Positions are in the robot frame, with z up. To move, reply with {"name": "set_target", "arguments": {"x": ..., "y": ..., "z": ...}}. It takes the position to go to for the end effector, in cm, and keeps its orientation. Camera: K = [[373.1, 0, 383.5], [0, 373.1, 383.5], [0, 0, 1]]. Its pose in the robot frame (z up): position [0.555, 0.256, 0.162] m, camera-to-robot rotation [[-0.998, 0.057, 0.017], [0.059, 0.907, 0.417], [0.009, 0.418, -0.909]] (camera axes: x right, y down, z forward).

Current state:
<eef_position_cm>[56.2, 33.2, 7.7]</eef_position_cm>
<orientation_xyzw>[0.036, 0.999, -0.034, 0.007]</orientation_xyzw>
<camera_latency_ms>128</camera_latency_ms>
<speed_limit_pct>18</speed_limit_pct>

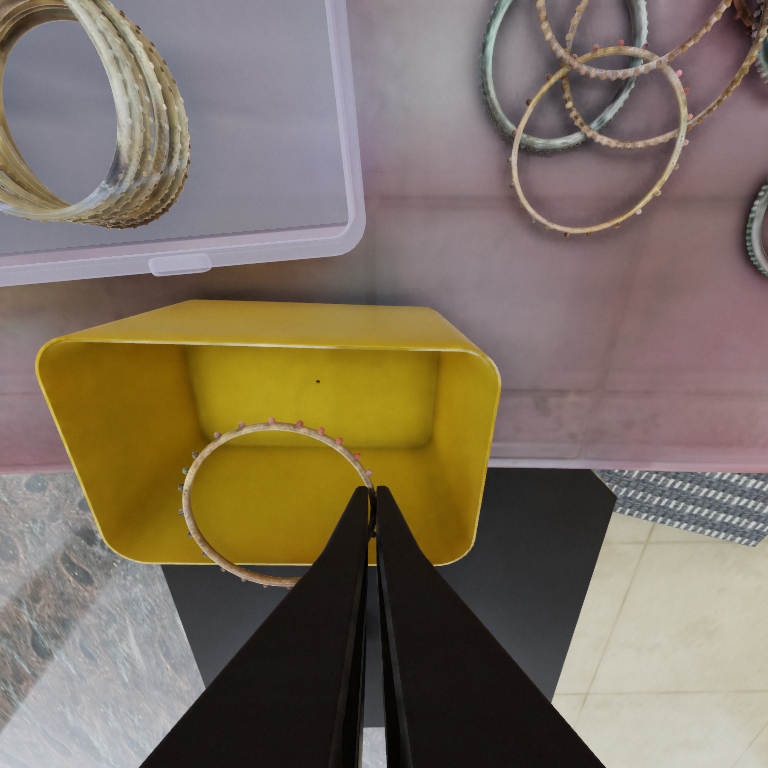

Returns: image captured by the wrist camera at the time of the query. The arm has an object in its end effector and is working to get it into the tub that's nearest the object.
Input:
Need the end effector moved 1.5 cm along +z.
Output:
{"name": "set_target", "arguments": {"x": 56.2, "y": 33.2, "z": 9.2}}
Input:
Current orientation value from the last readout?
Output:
[0.036, 0.999, -0.034, 0.007]
